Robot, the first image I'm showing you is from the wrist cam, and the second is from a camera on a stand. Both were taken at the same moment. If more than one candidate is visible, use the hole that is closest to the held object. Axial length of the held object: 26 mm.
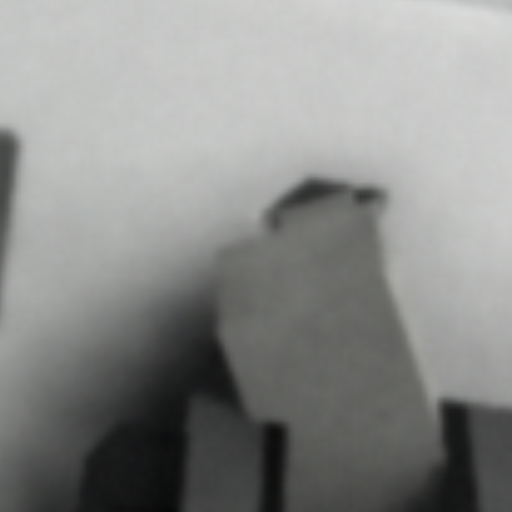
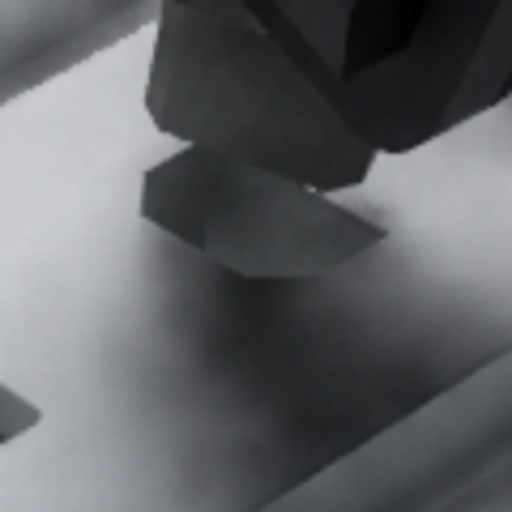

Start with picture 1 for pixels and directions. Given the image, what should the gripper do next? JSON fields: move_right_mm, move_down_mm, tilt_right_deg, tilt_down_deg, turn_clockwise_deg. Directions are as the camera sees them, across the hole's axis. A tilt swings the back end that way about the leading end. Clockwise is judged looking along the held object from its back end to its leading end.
{"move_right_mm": -2.2, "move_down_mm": 0.5, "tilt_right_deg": -1, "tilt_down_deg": -13, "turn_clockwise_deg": 0}
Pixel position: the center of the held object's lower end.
(334, 296)
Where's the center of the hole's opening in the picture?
(306, 293)
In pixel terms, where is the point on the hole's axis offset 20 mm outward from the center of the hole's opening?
(309, 336)
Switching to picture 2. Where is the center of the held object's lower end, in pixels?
(261, 126)
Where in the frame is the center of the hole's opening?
(244, 212)
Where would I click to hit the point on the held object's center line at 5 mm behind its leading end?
(279, 56)
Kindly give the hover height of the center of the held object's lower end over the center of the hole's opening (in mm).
4.9 mm
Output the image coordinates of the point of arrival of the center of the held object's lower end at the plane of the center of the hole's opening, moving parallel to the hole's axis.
(257, 195)
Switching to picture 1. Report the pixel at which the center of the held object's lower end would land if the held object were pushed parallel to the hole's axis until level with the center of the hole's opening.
(333, 287)
